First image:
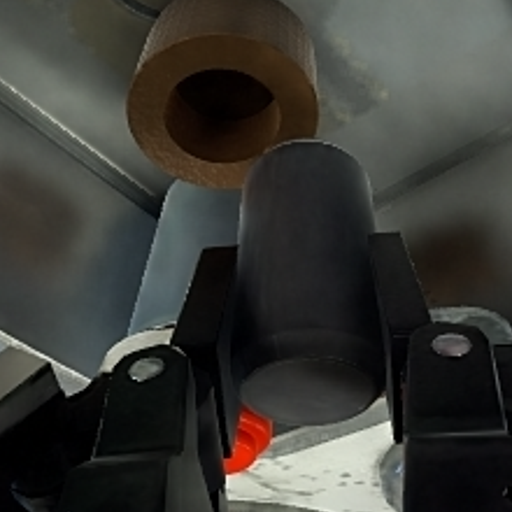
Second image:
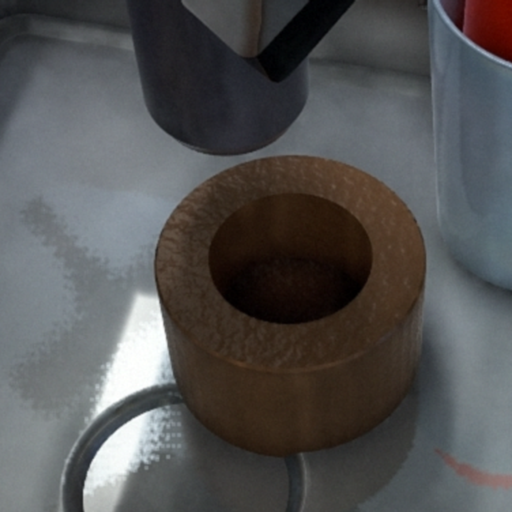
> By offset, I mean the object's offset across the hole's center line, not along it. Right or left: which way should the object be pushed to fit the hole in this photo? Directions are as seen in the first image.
It should be pushed to the left.
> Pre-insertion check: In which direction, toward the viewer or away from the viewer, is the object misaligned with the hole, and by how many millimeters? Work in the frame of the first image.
Away from the viewer, 1.9 mm
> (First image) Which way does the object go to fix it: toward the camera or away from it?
Toward the camera, 1.9 mm.
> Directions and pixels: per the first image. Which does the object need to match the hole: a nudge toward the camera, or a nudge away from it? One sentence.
It needs a nudge toward the camera.
